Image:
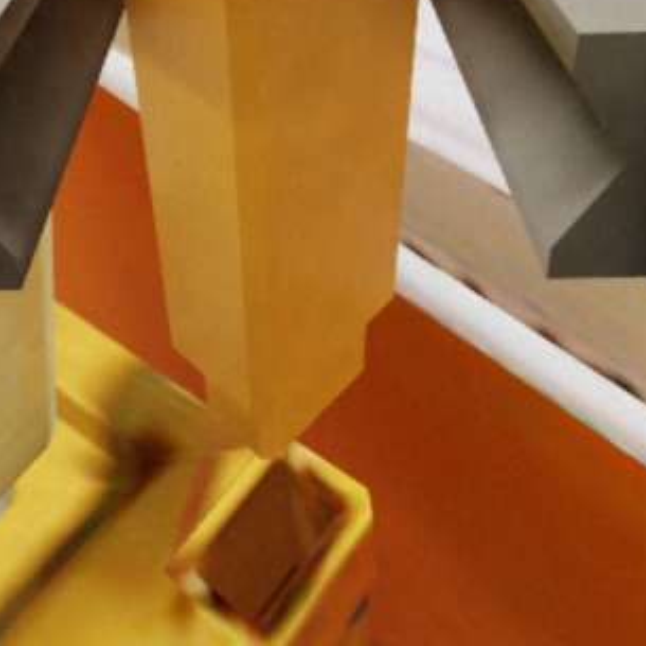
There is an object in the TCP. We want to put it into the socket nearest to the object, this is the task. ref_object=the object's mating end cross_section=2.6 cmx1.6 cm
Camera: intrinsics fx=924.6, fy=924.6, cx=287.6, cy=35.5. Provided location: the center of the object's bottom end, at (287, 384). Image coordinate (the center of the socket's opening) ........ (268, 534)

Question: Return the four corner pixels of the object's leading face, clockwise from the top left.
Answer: (201, 405), (303, 313), (369, 363), (268, 466)

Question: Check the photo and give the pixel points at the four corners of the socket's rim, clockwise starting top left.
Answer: (277, 453), (346, 502), (257, 627), (186, 567)

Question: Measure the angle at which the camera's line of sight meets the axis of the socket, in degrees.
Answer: 27 deg

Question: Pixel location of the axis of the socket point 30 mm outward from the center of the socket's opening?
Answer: (250, 445)

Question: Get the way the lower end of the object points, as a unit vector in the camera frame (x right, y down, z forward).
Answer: [0.01, 0.81, 0.59]

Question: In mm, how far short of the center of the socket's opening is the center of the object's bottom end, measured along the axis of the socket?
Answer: 33.9 mm

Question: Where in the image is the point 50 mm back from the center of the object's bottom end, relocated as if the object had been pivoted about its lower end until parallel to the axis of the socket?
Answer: (256, 176)

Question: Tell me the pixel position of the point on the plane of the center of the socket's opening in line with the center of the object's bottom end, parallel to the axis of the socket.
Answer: (302, 487)

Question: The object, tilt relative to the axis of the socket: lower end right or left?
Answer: Left

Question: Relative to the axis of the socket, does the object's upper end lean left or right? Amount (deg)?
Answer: Right, 4 deg

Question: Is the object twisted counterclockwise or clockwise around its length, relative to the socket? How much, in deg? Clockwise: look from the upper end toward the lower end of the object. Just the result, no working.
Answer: Clockwise, 5 deg

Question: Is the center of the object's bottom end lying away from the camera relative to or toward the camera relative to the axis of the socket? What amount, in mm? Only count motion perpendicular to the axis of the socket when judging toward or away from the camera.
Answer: Away, 7.4 mm

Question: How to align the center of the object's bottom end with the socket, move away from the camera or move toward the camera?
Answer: Toward

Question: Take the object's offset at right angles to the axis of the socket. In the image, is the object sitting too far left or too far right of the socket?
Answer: Right

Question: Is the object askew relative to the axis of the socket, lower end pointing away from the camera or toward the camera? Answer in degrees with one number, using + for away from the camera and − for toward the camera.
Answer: 2

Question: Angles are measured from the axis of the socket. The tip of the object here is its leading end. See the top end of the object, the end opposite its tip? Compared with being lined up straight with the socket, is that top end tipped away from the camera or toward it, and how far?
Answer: Toward the camera, 2 degrees.

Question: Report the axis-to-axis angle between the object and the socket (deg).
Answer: 5 deg
